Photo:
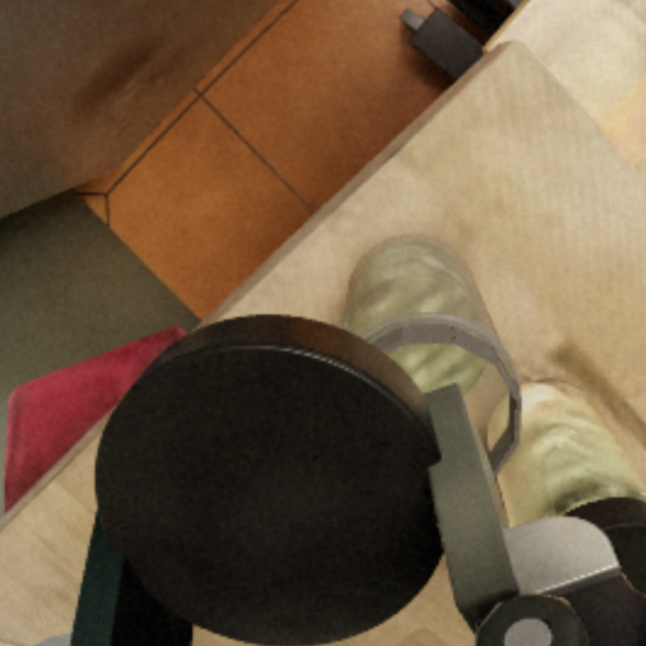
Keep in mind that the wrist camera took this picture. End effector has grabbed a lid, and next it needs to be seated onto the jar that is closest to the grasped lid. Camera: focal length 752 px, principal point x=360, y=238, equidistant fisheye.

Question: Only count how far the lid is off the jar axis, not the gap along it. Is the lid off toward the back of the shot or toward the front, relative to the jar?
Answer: Toward the front

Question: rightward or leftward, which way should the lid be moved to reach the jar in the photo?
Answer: rightward

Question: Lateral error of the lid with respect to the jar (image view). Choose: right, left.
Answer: Left

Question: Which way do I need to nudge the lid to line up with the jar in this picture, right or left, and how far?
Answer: Right, 27 mm
